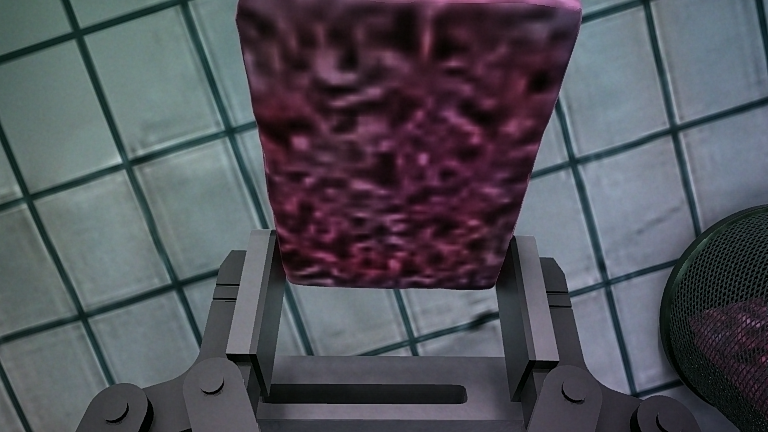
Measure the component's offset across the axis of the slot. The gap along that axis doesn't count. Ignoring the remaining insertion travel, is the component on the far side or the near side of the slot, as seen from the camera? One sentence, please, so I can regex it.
It is on the far side.
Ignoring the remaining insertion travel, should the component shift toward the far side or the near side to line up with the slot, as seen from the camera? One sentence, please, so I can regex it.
It should shift toward the near side.
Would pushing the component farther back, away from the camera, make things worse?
Yes
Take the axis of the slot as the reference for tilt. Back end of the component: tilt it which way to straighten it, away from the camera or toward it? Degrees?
Away from the camera, 11°
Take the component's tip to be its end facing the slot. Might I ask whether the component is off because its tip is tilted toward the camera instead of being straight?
No
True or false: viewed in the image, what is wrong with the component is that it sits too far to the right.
True
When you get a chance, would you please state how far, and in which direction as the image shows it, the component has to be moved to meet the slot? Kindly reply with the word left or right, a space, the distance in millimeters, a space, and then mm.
left 8 mm
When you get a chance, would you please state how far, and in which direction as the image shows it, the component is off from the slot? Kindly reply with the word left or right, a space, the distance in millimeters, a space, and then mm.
right 8 mm
